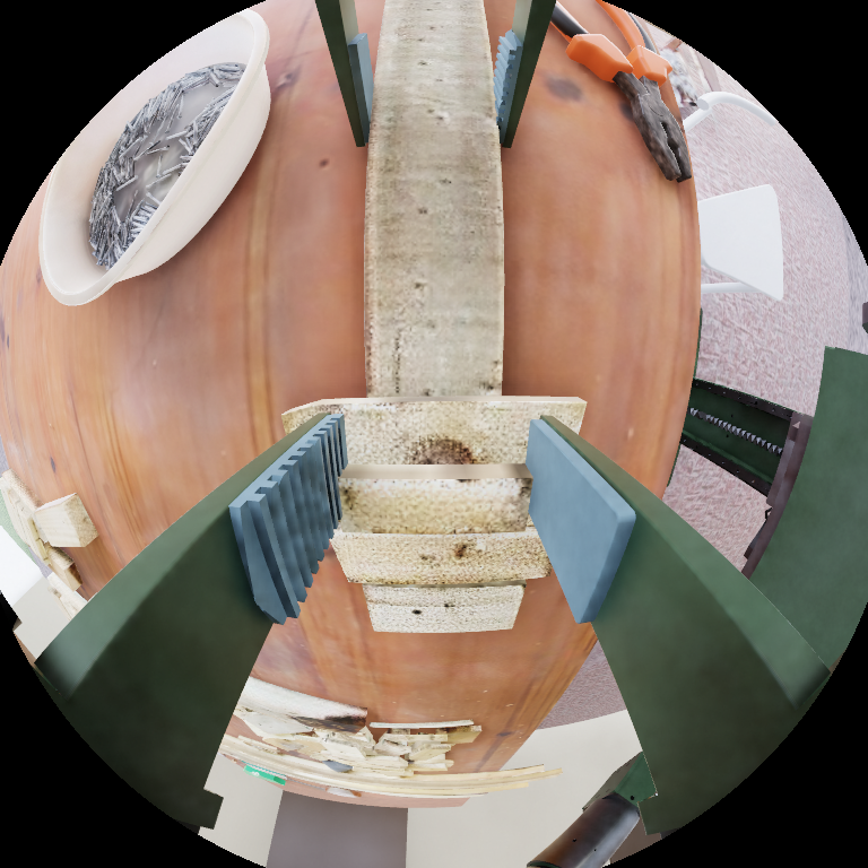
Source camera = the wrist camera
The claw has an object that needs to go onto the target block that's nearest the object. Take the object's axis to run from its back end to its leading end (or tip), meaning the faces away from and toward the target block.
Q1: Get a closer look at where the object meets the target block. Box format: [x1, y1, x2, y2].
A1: [190, 220, 670, 700]
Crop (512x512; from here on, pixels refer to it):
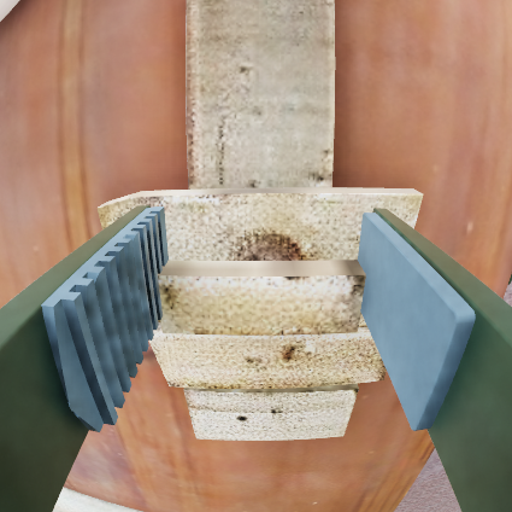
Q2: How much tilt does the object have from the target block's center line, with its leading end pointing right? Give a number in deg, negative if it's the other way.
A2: +0.2
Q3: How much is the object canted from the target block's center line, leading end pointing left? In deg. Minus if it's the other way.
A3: -0.2
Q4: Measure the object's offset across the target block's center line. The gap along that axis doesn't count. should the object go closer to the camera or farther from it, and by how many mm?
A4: farther from the camera, 5 mm
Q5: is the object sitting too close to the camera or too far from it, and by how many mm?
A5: too close to the camera, 5 mm
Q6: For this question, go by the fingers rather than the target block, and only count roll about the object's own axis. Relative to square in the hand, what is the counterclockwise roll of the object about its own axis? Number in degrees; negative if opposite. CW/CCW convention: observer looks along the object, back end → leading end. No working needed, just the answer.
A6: +0.8
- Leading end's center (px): (260, 289)
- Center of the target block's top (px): (260, 269)
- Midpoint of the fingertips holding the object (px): (261, 254)
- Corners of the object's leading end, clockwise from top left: (162, 259), (358, 259), (351, 313), (169, 314)
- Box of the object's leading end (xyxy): [162, 259, 358, 314]
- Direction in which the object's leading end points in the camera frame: [0.00, -0.33, 0.94]
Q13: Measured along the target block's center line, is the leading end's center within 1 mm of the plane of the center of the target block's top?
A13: No
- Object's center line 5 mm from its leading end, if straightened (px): (260, 299)
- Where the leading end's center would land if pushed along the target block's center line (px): (260, 254)
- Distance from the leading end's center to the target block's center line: 0.5 cm
